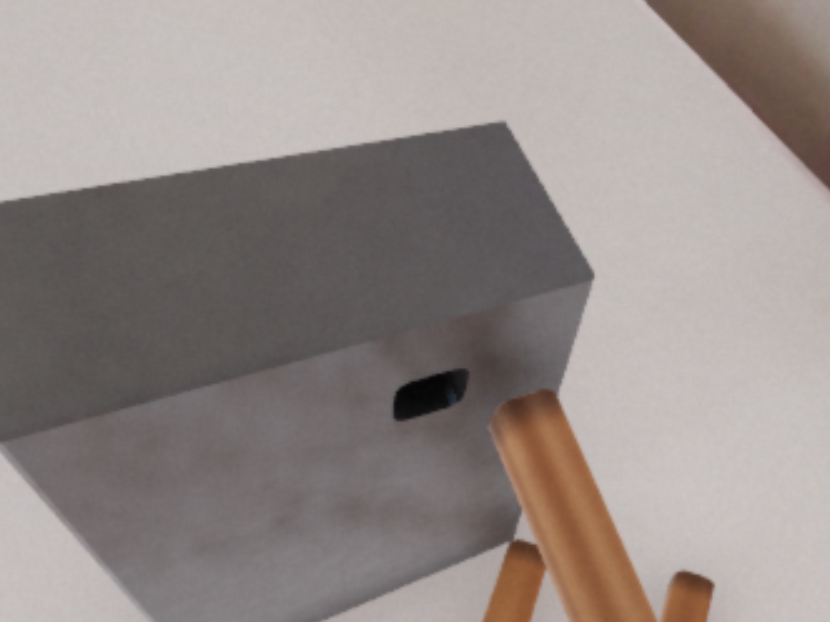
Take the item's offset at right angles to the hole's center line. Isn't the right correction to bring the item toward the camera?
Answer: Yes
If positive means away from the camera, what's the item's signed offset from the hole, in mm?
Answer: +4.7 mm
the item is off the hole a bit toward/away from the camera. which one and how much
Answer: away, 4.7 mm
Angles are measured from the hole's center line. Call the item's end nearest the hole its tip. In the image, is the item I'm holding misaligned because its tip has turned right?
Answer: Yes
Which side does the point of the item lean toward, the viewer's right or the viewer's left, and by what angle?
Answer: The viewer's right, 3°
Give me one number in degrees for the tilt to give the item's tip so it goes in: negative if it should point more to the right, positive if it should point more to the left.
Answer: +3°
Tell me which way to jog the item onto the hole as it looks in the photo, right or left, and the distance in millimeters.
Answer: Left, 8.3 millimeters
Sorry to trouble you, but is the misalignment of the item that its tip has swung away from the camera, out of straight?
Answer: No
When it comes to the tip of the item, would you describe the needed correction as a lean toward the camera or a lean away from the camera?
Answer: Away
